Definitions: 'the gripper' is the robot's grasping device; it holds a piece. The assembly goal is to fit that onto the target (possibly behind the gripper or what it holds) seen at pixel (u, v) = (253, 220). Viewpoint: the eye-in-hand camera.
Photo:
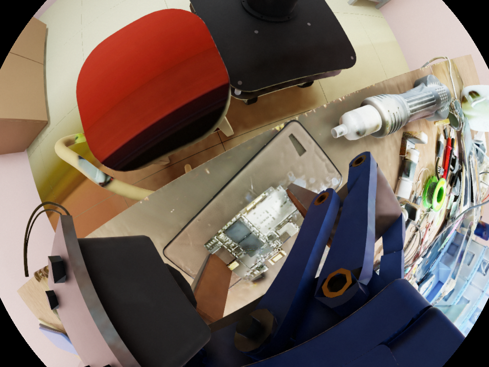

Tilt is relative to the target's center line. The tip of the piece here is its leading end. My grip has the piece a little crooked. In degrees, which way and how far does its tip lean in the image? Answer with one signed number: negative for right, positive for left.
-6.3°
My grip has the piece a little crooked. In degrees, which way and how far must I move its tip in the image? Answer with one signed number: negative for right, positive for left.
6.3°
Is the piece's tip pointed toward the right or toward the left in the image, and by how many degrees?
Toward the right, 6.3°
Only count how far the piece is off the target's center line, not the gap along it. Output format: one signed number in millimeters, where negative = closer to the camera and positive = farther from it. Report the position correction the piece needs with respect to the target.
-3.8
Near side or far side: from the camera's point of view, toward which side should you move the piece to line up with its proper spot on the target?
Near side
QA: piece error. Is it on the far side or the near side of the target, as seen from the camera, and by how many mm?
Far side, 3.8 mm
